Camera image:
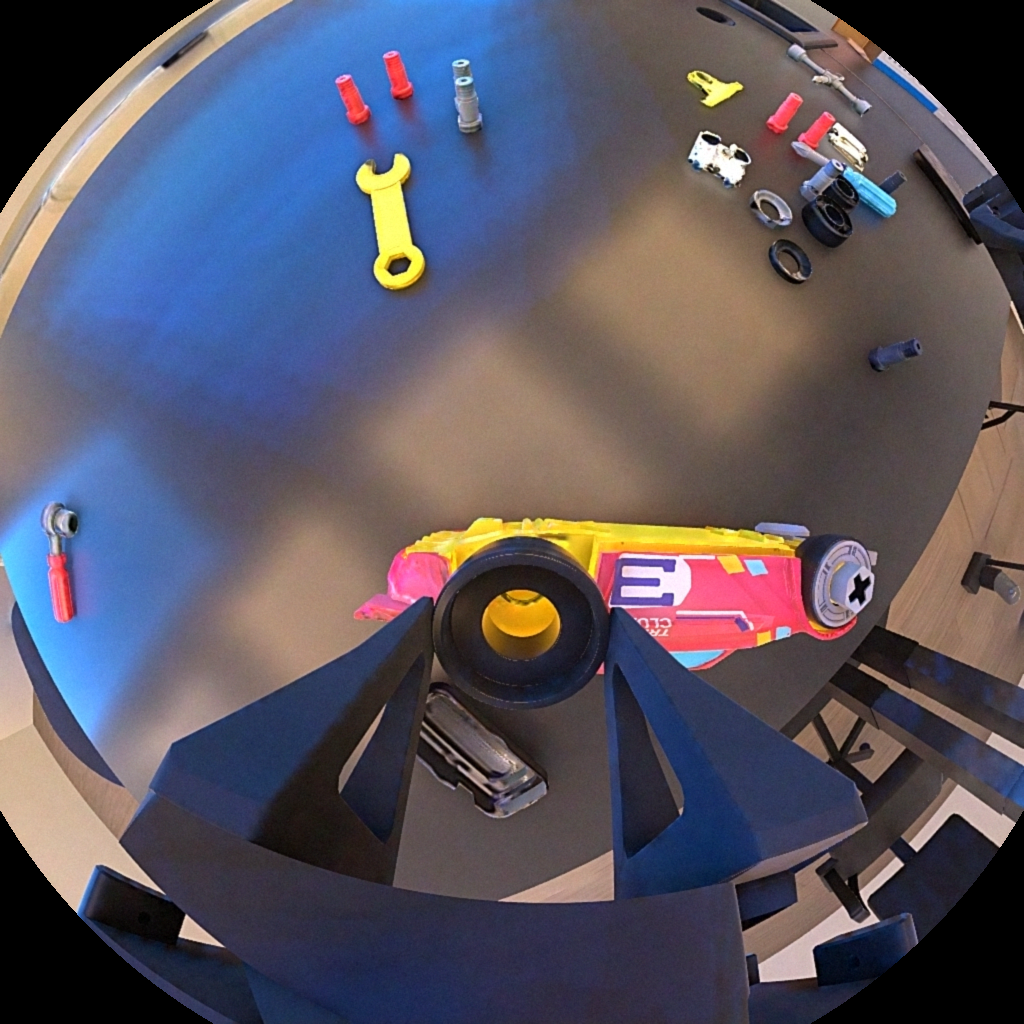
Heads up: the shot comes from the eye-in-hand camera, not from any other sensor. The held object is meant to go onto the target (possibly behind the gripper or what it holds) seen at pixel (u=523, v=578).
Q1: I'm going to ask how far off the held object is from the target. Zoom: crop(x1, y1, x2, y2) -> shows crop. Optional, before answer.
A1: crop(410, 490, 660, 740)
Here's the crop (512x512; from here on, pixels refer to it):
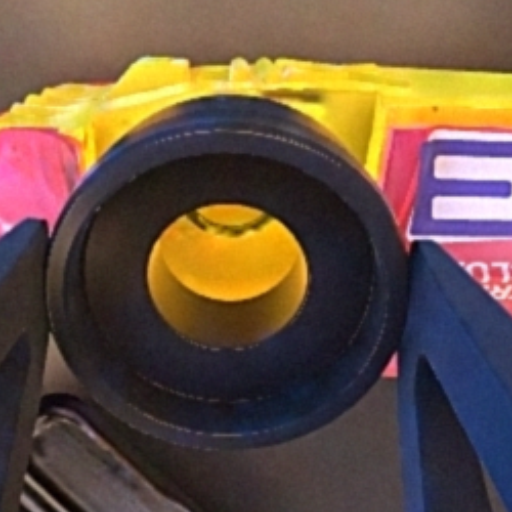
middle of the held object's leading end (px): (229, 236)
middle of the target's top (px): (231, 182)
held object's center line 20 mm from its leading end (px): (226, 294)
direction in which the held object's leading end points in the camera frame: [0.05, -0.16, 0.99]
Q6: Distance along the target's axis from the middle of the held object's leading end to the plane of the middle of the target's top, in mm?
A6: Hard to tell when looking along the axis: probably 15 to 30 mm. A look from the side would help.
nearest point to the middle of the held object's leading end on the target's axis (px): (232, 206)
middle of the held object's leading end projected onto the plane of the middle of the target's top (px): (229, 208)
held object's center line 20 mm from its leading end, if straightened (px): (230, 279)
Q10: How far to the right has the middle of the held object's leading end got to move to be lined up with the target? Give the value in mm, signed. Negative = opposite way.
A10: +0.4
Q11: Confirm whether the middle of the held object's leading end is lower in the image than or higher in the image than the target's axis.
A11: lower
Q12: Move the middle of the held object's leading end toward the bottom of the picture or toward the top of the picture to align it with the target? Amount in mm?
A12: up, 4.6 mm
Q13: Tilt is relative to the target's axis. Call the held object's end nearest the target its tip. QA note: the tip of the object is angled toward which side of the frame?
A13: Right
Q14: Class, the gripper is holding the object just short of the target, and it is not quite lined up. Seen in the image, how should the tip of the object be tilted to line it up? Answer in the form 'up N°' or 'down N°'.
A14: down 6°
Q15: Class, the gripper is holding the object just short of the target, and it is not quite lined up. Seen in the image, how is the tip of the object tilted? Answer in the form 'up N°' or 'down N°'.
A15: up 6°
